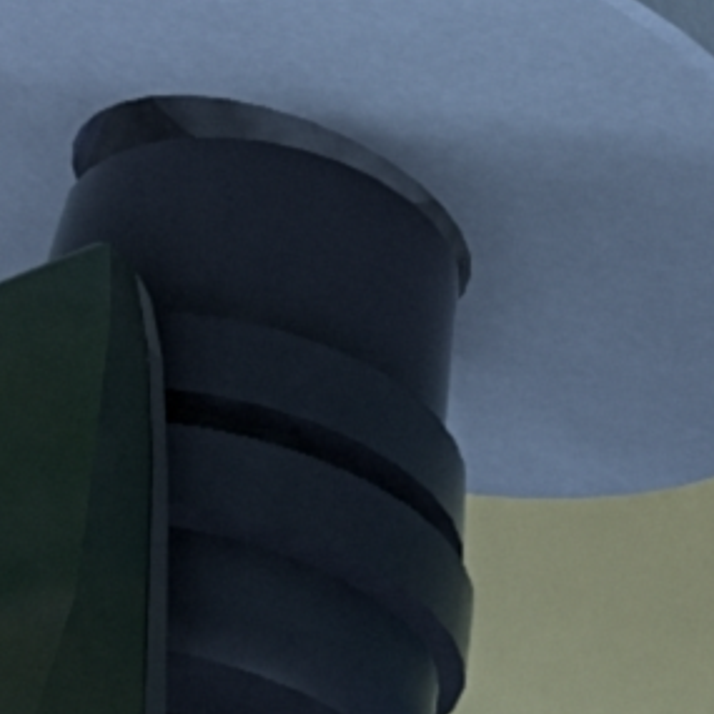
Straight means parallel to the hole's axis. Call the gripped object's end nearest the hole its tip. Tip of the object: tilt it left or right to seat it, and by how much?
Right by 7°
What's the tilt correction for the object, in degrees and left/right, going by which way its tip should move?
7° right
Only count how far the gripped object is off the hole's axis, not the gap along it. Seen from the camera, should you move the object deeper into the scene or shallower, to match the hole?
Deeper
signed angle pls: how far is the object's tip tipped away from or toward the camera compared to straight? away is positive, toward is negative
+7°
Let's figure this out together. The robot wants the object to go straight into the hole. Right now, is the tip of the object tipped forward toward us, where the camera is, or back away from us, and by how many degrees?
Back away from us, 7 degrees.
